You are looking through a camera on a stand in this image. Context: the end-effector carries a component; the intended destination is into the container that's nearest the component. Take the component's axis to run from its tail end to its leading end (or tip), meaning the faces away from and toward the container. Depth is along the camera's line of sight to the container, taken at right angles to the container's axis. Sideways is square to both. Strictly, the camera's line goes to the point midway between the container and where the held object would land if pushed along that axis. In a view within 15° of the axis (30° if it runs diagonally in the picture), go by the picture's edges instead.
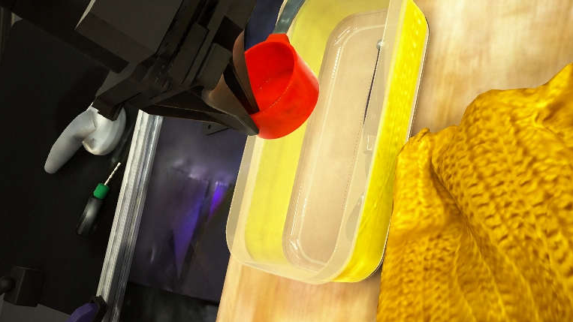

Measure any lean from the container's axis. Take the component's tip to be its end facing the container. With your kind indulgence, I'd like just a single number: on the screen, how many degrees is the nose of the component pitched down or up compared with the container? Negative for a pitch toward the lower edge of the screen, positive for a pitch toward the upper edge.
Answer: -13°
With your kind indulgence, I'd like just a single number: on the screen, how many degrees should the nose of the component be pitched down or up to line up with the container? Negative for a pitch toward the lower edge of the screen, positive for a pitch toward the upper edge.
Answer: +13°
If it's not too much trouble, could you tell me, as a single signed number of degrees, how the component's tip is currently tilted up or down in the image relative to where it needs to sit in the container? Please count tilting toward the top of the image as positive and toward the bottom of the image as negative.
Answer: -13°
